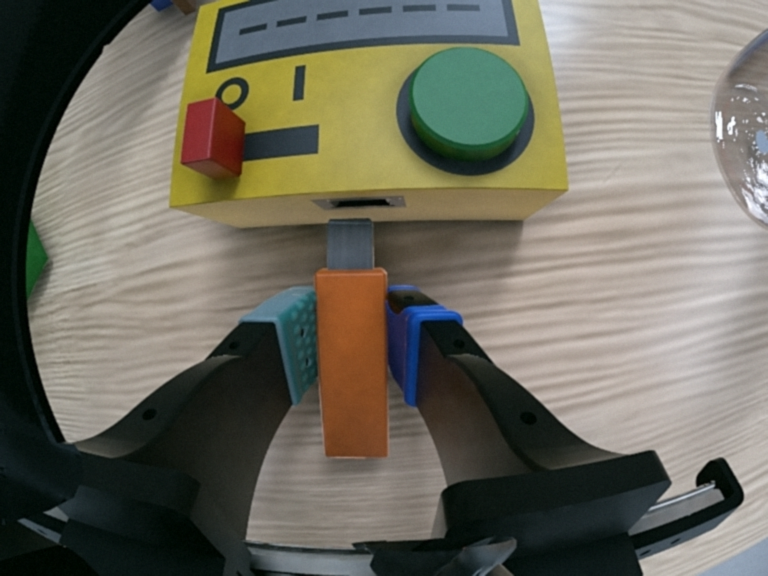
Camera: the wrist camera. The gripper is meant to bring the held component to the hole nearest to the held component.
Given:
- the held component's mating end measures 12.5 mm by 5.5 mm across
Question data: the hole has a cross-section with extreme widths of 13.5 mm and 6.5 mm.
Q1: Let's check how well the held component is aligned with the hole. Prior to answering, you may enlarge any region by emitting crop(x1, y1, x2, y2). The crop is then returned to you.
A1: crop(210, 140, 440, 370)
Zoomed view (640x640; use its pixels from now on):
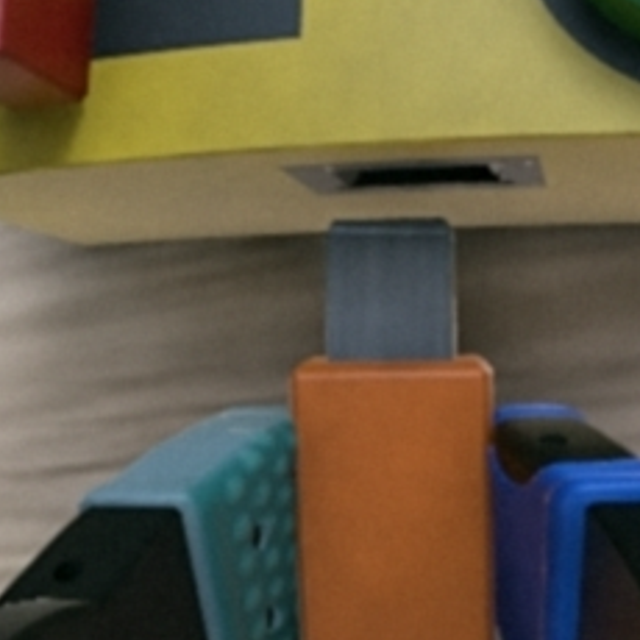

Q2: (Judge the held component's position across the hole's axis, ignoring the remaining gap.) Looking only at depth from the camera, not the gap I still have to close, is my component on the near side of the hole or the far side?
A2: It's on the far side.

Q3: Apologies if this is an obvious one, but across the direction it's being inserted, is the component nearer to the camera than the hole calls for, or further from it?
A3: further

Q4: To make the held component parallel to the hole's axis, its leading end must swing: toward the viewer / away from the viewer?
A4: away

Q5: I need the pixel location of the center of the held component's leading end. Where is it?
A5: (390, 219)

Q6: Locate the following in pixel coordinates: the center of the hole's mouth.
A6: (418, 176)

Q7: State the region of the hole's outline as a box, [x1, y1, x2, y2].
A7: [335, 164, 498, 187]

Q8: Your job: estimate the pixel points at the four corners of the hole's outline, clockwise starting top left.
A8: (335, 171), (490, 164), (498, 181), (353, 187)

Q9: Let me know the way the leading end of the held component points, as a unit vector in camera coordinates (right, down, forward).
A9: [-0.01, -0.99, -0.14]

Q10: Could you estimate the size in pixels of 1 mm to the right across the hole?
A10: 10.4

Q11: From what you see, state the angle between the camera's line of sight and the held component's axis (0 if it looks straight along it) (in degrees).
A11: 87.6

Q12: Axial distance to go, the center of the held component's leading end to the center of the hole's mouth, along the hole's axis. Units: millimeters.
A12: 3.6 mm

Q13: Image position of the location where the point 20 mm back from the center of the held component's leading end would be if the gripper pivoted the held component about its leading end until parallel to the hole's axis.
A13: (391, 420)

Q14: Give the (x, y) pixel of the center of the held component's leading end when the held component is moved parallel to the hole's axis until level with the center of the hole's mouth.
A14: (390, 183)

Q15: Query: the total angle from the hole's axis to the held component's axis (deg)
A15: 7.3

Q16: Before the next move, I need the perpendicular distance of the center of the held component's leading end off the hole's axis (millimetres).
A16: 4.7
